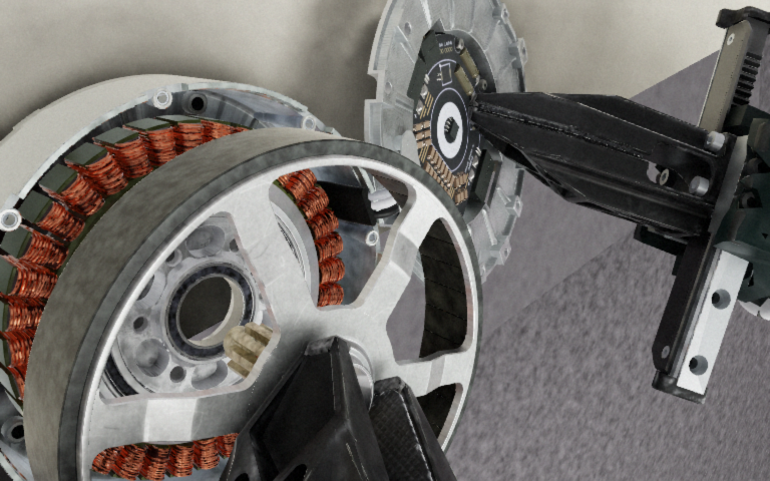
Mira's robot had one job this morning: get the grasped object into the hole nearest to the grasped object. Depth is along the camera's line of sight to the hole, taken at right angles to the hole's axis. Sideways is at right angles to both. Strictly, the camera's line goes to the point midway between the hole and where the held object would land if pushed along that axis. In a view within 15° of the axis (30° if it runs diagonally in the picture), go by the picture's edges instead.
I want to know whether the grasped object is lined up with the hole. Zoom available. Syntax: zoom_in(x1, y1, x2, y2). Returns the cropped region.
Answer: zoom_in(120, 210, 320, 410)
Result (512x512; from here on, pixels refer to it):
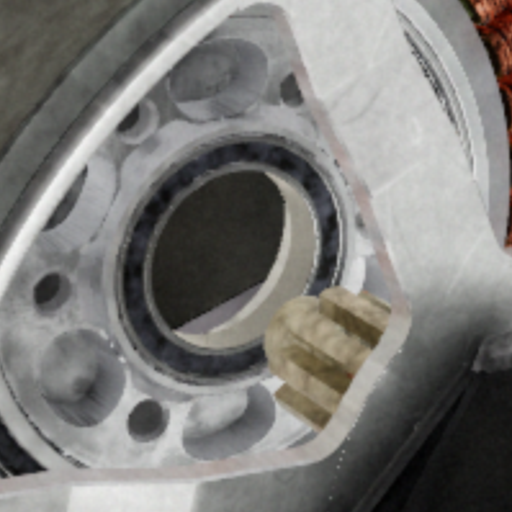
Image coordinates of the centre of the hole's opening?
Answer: (236, 260)
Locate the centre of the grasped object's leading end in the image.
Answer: (299, 333)
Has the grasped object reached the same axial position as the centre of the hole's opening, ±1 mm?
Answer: No
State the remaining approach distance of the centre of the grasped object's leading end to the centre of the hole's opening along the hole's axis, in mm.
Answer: 14.1 mm
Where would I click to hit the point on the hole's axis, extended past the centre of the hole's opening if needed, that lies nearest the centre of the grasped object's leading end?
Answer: (330, 311)
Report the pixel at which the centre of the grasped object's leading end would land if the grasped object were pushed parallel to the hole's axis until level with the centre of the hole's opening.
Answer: (205, 280)
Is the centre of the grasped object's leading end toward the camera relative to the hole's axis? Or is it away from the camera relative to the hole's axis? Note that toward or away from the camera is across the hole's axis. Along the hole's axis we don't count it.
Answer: Toward
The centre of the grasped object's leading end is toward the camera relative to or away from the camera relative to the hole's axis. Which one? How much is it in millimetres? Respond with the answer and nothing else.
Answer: Toward, 1.6 mm
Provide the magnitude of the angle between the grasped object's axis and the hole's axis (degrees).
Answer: 1 deg
